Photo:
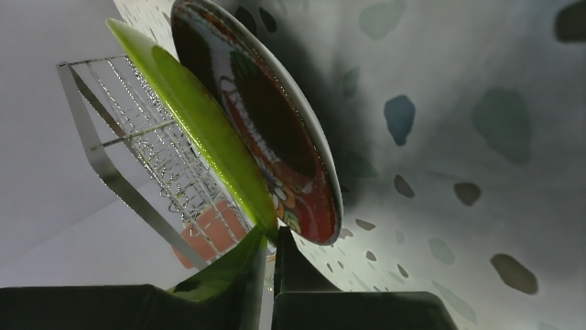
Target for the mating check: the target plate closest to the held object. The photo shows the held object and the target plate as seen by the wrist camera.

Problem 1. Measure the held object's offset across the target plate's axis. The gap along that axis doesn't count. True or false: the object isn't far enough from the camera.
False
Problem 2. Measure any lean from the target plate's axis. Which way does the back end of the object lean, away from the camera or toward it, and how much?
Away from the camera, 5.2 degrees.
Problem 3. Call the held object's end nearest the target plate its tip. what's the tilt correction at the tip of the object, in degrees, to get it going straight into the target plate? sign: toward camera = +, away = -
-5.2°
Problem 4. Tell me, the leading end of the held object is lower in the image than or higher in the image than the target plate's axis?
Higher
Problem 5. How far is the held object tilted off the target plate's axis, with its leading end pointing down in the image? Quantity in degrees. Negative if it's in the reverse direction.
-2.8
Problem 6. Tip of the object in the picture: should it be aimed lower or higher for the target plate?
lower
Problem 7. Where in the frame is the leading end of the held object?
(225, 132)
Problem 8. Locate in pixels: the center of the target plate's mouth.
(246, 142)
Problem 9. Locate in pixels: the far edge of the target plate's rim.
(225, 151)
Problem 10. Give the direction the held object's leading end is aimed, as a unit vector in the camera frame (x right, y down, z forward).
[0.77, -0.58, 0.26]
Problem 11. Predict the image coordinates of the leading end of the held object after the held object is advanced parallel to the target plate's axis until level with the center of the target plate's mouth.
(233, 127)
